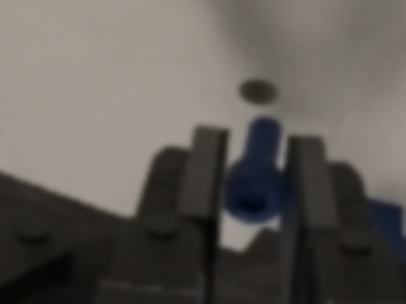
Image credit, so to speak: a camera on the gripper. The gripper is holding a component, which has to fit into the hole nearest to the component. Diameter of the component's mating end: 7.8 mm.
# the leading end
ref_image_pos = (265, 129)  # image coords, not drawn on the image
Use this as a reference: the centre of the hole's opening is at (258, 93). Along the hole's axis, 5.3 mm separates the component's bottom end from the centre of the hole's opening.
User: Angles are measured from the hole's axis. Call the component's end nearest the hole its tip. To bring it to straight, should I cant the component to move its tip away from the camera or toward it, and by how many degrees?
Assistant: Tip toward the camera, 20°
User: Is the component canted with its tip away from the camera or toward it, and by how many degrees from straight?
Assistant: Tip away from the camera, 20°
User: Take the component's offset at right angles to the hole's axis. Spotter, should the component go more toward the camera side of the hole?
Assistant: Yes
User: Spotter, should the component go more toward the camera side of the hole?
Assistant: Yes
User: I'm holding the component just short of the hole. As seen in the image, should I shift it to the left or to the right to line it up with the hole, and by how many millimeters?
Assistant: To the left, 2.8 mm
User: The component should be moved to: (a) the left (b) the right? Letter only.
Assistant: a
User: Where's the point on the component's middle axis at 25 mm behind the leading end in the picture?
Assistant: (252, 196)
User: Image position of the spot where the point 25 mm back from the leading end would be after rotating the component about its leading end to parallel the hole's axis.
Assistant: (251, 223)
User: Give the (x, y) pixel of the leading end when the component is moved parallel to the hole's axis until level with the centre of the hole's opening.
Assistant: (268, 111)
